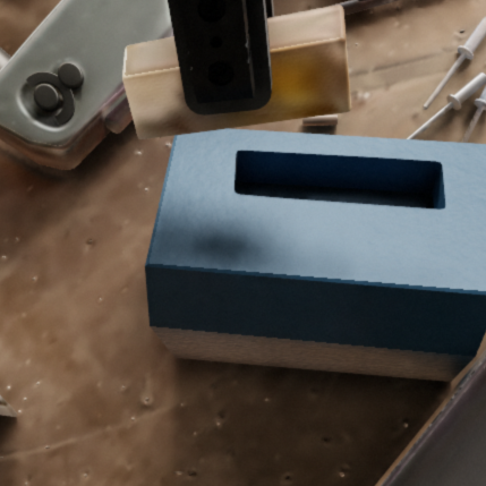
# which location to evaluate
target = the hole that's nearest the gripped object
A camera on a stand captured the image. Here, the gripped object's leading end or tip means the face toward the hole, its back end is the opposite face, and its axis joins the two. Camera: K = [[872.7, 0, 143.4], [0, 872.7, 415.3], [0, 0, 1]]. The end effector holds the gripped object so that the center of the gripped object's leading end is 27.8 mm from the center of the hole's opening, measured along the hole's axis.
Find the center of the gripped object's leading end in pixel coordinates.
(240, 111)
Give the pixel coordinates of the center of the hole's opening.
(337, 177)
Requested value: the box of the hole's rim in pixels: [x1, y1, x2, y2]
[230, 148, 445, 209]
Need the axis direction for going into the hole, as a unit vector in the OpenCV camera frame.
[0.06, 0.56, 0.83]
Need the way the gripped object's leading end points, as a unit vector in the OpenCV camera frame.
[0.24, 0.64, 0.73]
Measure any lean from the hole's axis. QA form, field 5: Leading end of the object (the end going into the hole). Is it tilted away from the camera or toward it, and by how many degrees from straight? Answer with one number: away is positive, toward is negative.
-5°
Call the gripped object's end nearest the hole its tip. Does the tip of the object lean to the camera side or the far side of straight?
It leans to the camera side, by 5°.
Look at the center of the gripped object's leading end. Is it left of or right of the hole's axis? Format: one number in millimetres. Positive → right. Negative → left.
-29.2
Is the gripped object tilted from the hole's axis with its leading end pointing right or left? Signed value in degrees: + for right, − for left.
+11
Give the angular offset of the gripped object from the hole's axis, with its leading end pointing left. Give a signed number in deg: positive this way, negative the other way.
-11
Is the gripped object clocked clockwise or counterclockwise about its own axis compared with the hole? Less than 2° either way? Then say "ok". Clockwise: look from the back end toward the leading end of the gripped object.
Counterclockwise
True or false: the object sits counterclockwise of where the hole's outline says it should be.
True.
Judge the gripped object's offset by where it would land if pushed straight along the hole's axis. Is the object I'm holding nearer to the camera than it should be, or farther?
It's nearer than it should be.
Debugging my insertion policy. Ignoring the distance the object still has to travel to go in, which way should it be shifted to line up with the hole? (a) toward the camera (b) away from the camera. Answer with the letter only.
b
